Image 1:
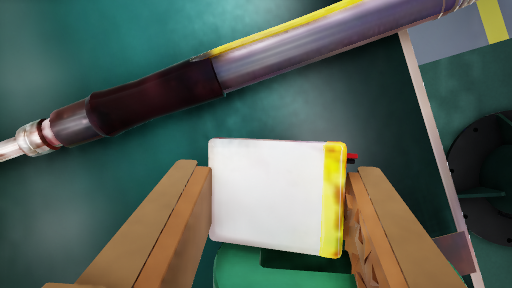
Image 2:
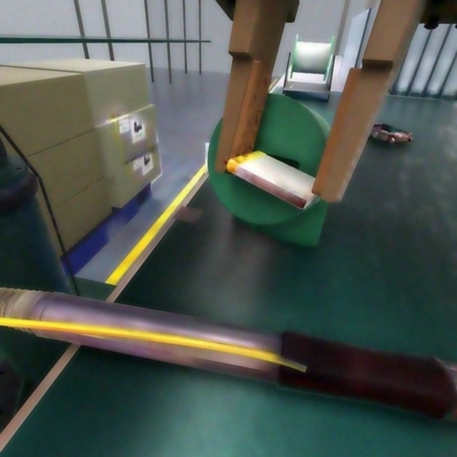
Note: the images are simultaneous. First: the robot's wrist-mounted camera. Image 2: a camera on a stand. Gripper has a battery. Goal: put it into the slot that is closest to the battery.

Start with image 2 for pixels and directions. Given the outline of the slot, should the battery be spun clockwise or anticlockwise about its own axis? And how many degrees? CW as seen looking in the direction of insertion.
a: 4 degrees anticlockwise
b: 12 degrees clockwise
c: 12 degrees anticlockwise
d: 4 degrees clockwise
c
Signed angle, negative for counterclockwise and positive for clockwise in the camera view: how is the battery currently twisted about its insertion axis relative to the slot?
12°
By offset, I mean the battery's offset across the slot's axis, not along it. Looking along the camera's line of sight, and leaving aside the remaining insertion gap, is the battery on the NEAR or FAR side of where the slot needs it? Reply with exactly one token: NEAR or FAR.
NEAR
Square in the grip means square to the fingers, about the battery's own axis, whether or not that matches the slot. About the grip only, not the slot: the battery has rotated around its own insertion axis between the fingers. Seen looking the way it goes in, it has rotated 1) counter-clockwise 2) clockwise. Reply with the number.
2
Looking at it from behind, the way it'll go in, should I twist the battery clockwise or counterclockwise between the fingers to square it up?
counterclockwise
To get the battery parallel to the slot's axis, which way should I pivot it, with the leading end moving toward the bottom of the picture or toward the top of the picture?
down
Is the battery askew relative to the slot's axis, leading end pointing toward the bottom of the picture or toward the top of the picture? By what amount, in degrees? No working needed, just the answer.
12 degrees up
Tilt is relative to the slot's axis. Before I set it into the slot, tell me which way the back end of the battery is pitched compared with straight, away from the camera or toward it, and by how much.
Away from the camera by 3°
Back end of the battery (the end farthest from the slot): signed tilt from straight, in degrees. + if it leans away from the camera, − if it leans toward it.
3°
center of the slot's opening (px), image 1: [333, 261]
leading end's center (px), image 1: [272, 247]
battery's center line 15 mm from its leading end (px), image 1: [275, 174]
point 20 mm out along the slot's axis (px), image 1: [341, 168]
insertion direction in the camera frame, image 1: [-0.01, 0.96, 0.27]
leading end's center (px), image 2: [288, 170]
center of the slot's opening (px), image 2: [260, 162]
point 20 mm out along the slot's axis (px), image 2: [235, 163]
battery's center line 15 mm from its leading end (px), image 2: [271, 181]
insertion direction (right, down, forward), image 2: [0.49, -0.21, 0.85]
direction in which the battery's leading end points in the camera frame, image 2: [0.52, -0.40, 0.76]
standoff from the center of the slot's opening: 2.4 mm
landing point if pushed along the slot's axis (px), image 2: [290, 169]
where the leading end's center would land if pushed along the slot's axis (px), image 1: [272, 257]
